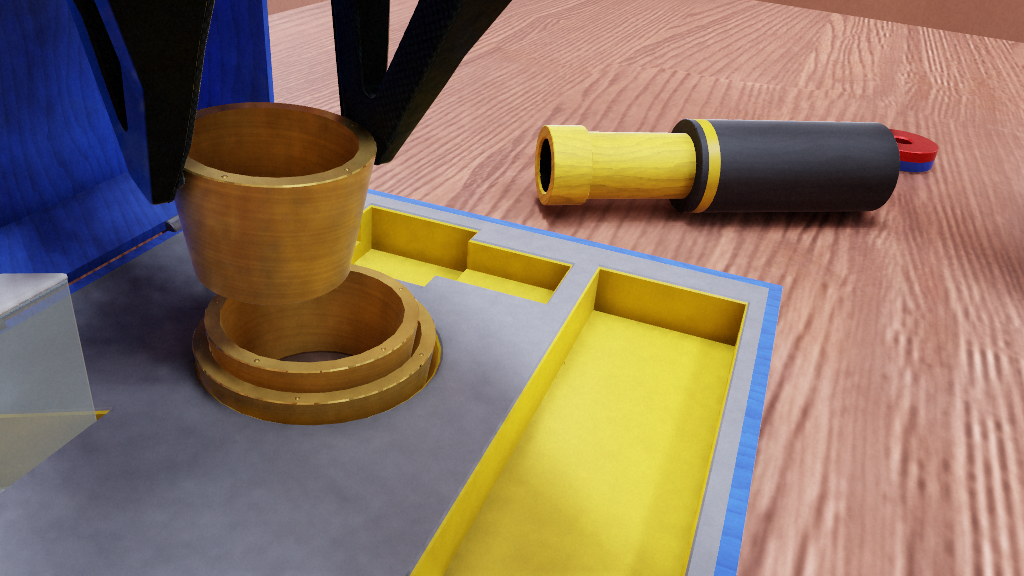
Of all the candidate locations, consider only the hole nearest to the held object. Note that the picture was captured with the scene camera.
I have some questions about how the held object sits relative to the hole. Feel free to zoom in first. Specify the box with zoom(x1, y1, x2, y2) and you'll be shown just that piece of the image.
zoom(30, 60, 440, 470)
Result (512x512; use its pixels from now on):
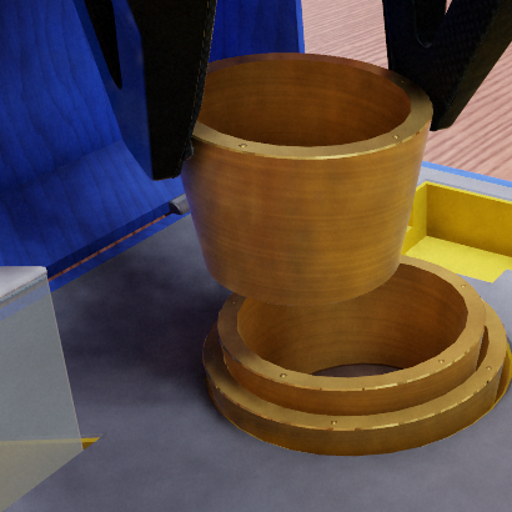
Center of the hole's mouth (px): (355, 312)
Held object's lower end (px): (304, 254)
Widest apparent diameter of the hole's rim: 229 px
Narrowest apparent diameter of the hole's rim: 117 px
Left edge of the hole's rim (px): (236, 319)
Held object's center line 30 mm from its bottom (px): (301, 100)
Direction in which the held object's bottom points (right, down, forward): [-0.13, 0.84, 0.53]

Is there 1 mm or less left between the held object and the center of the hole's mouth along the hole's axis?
No
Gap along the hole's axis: 15.1 mm
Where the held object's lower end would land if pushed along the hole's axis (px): (309, 325)
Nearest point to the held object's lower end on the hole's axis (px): (352, 243)
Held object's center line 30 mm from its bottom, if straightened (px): (294, 96)

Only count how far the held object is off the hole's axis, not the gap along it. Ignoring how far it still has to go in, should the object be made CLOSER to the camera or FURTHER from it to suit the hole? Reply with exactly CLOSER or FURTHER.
FURTHER

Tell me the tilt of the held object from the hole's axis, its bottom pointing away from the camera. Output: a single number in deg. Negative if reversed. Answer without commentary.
3

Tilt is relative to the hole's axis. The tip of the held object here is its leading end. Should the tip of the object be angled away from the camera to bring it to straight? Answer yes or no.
no

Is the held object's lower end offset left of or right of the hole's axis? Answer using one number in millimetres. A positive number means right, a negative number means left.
-8.6

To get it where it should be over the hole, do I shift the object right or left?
right

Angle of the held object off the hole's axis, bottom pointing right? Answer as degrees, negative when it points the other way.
-2

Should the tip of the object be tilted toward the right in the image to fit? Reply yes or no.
yes
